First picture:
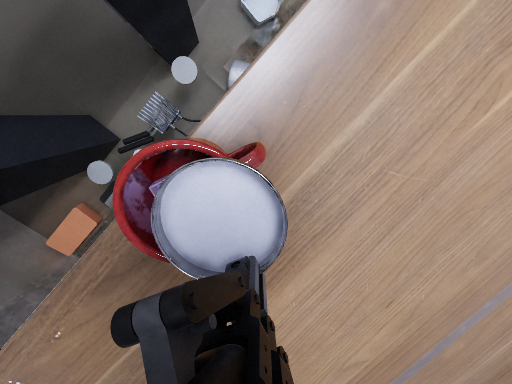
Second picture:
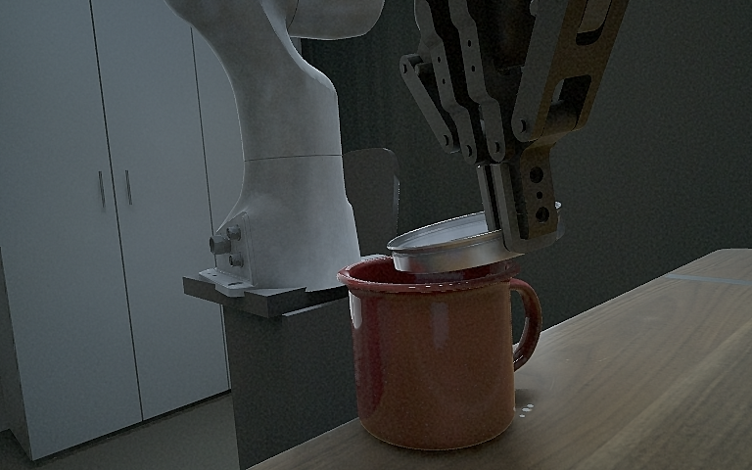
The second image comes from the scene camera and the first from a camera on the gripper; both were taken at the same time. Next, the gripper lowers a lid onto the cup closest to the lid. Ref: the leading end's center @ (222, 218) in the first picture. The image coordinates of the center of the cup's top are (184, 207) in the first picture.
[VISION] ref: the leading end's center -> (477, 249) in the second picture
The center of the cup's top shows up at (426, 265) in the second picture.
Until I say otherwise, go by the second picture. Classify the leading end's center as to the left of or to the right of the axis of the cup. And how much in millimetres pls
25.9 mm right

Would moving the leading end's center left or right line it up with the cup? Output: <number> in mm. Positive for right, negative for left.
-25.9

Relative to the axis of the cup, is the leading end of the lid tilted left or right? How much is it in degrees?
10 deg right

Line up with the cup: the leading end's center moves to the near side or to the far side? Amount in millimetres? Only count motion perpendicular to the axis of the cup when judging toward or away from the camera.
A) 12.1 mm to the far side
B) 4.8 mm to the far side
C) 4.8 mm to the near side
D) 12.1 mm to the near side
B

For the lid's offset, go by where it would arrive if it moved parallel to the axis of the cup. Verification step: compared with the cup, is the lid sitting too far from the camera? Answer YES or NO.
NO
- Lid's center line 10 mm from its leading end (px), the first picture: (219, 224)
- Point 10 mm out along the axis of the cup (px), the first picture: (182, 212)
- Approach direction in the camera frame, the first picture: [-0.14, -0.29, 0.95]
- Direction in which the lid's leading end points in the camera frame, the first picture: [0.04, -0.30, 0.95]
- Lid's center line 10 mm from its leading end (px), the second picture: (473, 229)
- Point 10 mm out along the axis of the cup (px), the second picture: (425, 246)
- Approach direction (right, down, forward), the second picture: [0.07, 0.99, 0.11]
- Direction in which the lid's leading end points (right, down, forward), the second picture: [0.24, 0.96, 0.10]
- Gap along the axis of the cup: 8.0 mm
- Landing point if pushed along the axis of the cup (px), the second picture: (478, 265)
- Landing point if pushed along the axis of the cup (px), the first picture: (222, 213)

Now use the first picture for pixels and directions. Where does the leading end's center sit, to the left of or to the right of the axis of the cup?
Right
